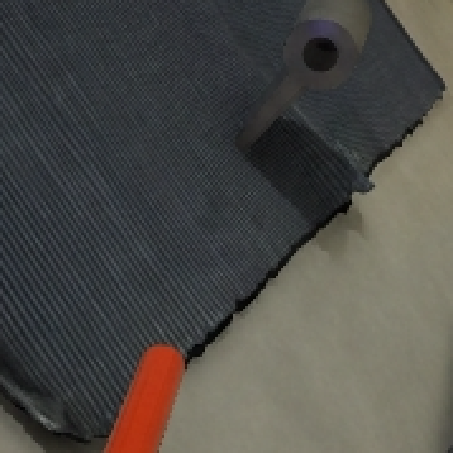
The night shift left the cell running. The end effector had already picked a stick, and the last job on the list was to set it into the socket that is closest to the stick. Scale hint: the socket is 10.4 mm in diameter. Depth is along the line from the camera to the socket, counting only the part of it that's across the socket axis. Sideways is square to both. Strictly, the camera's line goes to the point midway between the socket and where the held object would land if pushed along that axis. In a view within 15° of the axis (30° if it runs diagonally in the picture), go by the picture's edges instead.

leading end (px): x=163, y=363
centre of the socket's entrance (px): x=320, y=54
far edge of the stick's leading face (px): x=155, y=381
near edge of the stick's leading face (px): x=171, y=345
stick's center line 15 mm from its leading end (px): x=147, y=406
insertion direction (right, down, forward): [0.21, -0.43, 0.88]
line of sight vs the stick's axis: 31.0°
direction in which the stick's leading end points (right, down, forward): [0.14, -0.40, 0.90]
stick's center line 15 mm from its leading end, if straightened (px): x=142, y=408
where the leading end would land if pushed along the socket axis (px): x=299, y=75
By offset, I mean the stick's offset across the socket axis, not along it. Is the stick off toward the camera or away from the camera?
away from the camera
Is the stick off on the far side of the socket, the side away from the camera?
Yes
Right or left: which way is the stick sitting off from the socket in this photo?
left
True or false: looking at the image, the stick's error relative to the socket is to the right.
False
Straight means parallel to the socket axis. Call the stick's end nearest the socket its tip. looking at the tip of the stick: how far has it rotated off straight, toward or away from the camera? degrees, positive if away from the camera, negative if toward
+3.0°
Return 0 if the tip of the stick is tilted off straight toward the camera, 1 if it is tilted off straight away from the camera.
1
